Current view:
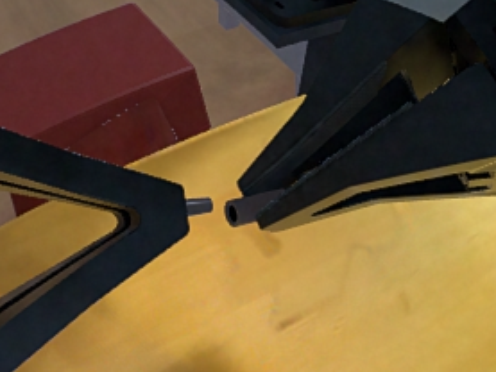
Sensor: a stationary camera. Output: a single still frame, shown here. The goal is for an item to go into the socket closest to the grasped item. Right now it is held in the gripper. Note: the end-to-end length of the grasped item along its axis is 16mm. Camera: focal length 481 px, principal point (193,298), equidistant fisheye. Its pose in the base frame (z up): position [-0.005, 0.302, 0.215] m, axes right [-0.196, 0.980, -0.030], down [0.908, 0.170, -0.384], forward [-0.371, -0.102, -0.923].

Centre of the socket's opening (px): (231,214)
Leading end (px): (209,204)
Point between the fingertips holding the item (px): (175,209)
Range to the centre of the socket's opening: 14.4 cm
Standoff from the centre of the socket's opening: 6 mm
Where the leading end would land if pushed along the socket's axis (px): (228,200)
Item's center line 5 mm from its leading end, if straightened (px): (194,208)
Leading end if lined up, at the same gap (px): (212,218)
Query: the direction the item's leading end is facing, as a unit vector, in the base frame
[-0.50, 0.81, -0.30]
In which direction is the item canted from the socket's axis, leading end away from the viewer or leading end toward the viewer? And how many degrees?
Hard to tell from this view: somewhere between 3 degrees toward and 26 degrees away. I'd look again from closer, or from another side.
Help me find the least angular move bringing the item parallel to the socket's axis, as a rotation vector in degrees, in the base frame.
[2, 3, 4]
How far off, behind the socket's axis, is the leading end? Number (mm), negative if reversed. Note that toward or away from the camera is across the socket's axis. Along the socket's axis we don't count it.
0
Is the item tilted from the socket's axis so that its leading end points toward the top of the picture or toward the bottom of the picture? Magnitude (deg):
Down, 5 degrees
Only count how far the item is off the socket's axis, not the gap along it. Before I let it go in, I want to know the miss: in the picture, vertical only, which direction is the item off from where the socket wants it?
Up
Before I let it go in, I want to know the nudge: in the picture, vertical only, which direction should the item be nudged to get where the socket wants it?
Down
